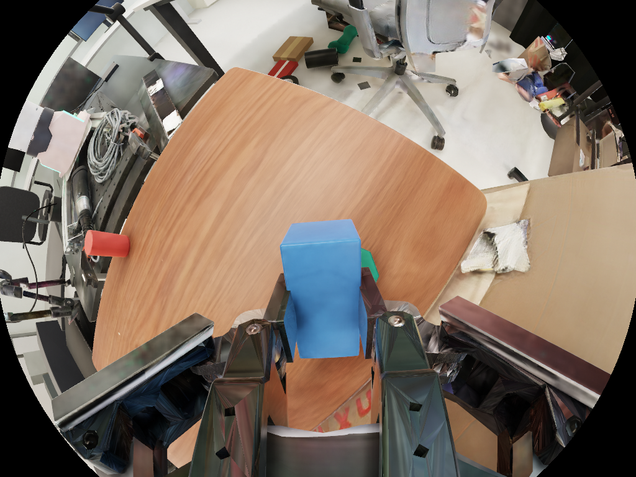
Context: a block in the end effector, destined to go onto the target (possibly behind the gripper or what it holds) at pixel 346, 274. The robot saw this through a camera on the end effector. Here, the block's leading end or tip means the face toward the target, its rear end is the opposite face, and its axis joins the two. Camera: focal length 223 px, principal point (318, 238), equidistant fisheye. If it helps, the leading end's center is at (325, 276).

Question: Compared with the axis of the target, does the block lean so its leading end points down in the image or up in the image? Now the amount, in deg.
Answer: up, 24 degrees

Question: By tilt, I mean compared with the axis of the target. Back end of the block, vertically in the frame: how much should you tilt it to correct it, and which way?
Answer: 24°, up

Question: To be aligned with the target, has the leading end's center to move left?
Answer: no

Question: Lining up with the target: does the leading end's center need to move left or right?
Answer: right

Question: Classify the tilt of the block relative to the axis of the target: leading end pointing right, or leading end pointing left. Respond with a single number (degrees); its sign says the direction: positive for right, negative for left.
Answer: -7

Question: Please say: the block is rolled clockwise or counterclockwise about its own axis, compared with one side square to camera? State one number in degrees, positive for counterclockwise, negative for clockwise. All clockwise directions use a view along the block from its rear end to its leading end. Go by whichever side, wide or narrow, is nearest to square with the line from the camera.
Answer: +3

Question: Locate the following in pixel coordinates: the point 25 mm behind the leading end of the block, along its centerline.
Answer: (325, 304)

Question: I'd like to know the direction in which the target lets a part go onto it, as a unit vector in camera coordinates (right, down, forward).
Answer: [0.17, 0.09, 0.98]

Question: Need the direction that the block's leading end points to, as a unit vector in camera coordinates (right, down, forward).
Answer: [0.03, -0.32, 0.95]

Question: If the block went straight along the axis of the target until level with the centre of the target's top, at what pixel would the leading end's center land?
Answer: (329, 274)

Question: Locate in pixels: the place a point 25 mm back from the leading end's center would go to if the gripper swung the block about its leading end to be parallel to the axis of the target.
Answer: (317, 281)
